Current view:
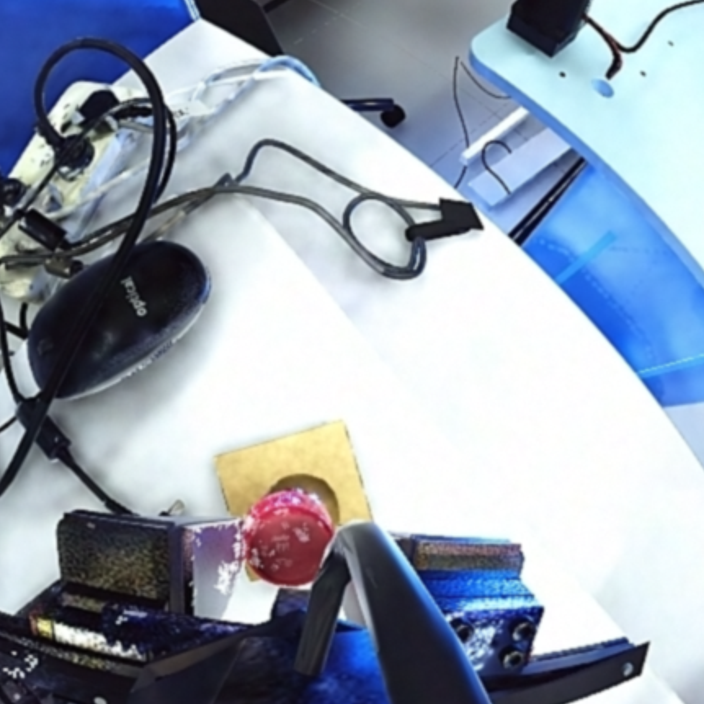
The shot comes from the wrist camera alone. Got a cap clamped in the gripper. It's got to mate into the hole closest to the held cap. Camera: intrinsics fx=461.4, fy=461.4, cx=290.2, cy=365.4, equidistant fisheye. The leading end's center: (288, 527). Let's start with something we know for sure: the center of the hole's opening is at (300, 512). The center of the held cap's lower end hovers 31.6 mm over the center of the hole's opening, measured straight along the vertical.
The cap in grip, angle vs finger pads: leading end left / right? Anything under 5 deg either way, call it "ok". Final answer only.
ok
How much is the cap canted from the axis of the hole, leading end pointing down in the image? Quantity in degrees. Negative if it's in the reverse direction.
-11
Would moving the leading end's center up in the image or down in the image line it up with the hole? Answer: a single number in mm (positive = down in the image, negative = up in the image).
-0.2
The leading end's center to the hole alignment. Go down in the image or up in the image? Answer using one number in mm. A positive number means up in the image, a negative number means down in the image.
0.2
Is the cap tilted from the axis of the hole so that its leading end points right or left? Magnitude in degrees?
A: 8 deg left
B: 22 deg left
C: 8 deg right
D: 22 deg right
A
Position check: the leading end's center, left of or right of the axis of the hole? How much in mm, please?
Left, 0.5 mm
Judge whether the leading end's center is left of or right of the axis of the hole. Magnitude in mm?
Left, 0.5 mm
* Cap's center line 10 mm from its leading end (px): (287, 537)
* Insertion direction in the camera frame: [0.15, 0.15, 0.98]
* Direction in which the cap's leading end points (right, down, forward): [0.00, -0.04, 1.00]
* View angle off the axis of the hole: 12 deg
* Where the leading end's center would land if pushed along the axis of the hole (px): (299, 513)
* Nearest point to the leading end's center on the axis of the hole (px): (289, 526)
